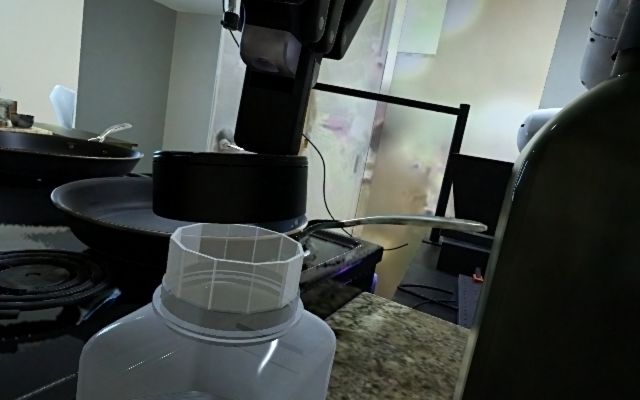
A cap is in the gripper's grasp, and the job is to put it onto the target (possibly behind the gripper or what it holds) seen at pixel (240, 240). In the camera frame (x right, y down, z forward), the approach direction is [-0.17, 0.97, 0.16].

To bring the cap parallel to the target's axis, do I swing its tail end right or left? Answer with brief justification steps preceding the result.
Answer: Leading end at (232, 211)
20 mm back along its center line: (233, 157)
If it were straight, that would be at (240, 158)
The difference has a component of 6.9 px left
At about 2.78 px/mm, that's 6.9 / 2.78 = 2.5 mm
Its tail end leans asin(2.5 / 20) = 7° that way, so its leading end points right
Answer: Right
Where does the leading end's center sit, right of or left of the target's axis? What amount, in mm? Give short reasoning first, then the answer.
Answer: Leading end at (232, 211), target at (240, 240)
Gap along the axis ≈ 10.3 mm
Pushed straight on, it lands at (228, 237)
Its miss has a component of 11.7 px left
Scale that way ≈ 2.7 px/mm
Offset = 11.7 / 2.7 = 4.3 mm
Answer: 4.3 mm left
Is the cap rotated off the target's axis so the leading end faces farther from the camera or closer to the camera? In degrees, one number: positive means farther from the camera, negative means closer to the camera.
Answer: -4
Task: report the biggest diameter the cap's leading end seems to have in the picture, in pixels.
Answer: 153
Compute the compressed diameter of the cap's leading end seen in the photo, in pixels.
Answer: 23
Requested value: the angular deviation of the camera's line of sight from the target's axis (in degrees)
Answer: 73
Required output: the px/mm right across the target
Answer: 2.7
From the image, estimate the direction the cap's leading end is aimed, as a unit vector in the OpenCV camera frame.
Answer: [-0.04, 0.99, 0.12]
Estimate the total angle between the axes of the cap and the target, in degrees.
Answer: 8
